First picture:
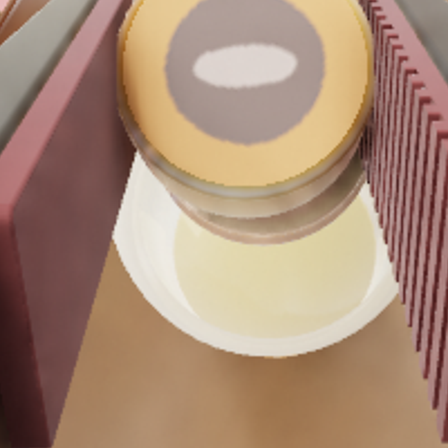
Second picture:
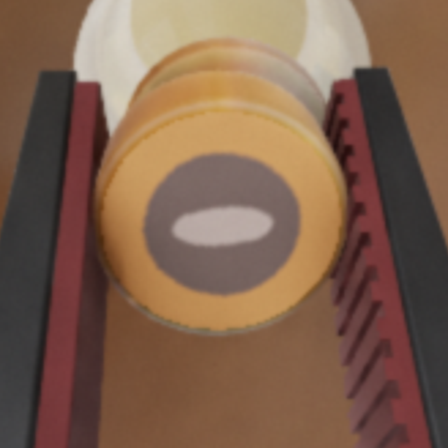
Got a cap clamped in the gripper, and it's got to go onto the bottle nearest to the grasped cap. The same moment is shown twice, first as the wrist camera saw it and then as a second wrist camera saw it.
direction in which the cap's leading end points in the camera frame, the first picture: [0.01, 0.09, 1.00]
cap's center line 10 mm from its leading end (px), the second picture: [221, 213]
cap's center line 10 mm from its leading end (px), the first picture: [245, 75]
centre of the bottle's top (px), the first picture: [262, 124]
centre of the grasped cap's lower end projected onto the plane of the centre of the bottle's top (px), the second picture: [217, 152]
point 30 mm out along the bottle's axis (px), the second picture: [236, 236]
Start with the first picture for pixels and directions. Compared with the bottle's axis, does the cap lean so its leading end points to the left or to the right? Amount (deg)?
1.5° left
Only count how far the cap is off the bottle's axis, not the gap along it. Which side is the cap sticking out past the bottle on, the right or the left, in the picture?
left
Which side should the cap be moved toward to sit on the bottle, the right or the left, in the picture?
right
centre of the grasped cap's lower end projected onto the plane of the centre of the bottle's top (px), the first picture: [250, 124]
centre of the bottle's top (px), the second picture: [229, 152]
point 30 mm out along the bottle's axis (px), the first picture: [256, 53]
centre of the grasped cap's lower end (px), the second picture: [218, 183]
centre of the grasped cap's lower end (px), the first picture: [246, 98]
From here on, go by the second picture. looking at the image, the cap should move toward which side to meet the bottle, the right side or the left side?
the right side
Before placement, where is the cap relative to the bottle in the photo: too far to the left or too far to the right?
It's too far to the left.
